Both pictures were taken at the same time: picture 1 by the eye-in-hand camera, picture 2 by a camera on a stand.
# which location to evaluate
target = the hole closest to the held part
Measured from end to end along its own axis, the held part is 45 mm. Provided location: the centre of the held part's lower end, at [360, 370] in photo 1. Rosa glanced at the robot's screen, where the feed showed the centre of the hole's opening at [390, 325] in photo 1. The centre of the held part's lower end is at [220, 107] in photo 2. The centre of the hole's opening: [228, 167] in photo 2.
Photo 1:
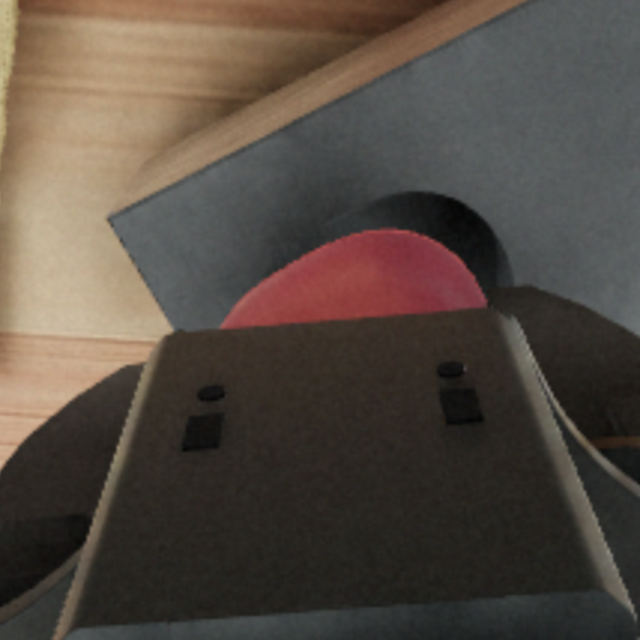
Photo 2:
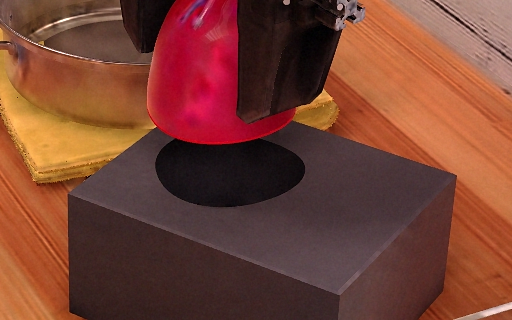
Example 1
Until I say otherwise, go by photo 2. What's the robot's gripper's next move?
Move the held part 3.1 mm right and 3.9 mm to the near side. Then slide it straight in.
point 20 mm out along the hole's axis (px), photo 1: [396, 373]
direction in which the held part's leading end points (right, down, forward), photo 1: [-0.01, -0.37, 0.93]
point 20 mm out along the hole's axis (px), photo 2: [231, 107]
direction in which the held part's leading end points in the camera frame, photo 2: [-0.04, 0.85, 0.52]
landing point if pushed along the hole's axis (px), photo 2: [218, 160]
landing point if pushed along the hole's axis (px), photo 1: [359, 328]
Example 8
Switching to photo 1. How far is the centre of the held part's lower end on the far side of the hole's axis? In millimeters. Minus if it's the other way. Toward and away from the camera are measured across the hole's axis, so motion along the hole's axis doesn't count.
+0.1
